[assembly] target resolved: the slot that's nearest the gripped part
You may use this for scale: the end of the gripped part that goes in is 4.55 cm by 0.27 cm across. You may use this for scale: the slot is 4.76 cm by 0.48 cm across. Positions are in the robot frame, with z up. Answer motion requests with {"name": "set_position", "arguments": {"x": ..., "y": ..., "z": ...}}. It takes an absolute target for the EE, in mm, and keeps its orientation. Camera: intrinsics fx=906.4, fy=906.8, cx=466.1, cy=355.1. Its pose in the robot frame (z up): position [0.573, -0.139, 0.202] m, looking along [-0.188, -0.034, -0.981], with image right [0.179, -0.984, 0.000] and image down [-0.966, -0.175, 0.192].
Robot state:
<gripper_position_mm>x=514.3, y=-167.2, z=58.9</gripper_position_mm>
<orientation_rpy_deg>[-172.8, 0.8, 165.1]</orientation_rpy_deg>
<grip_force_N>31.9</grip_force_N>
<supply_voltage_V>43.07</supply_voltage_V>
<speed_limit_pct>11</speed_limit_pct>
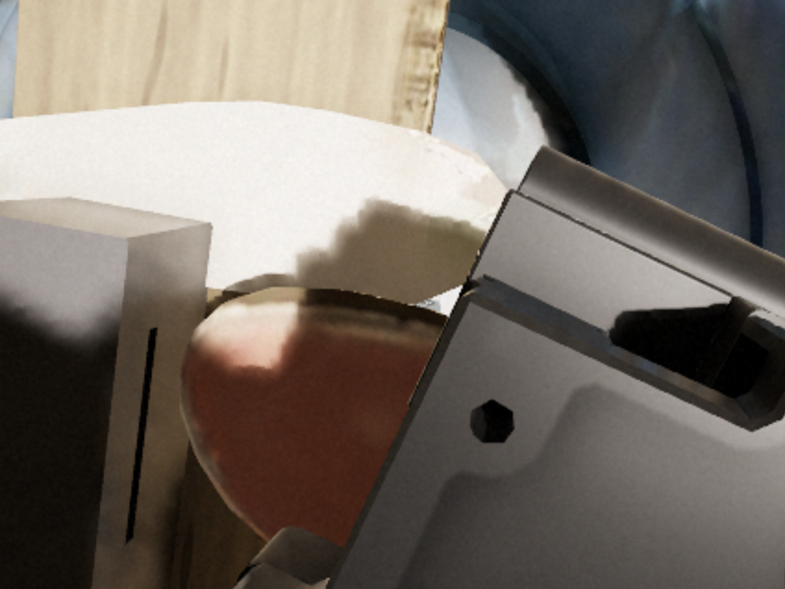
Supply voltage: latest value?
43.07 V
